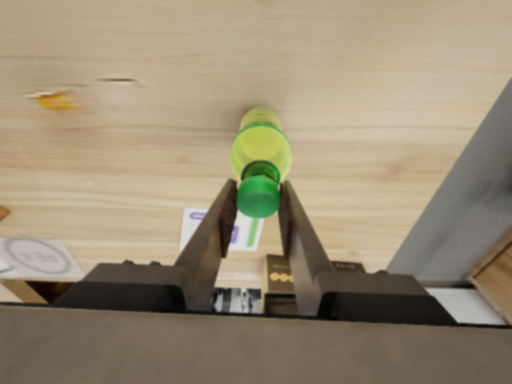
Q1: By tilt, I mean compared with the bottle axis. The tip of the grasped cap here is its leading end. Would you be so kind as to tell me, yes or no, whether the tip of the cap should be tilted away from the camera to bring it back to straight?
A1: Yes
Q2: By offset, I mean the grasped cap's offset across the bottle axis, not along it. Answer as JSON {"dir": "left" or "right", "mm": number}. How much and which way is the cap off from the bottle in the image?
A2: {"dir": "left", "mm": 2}
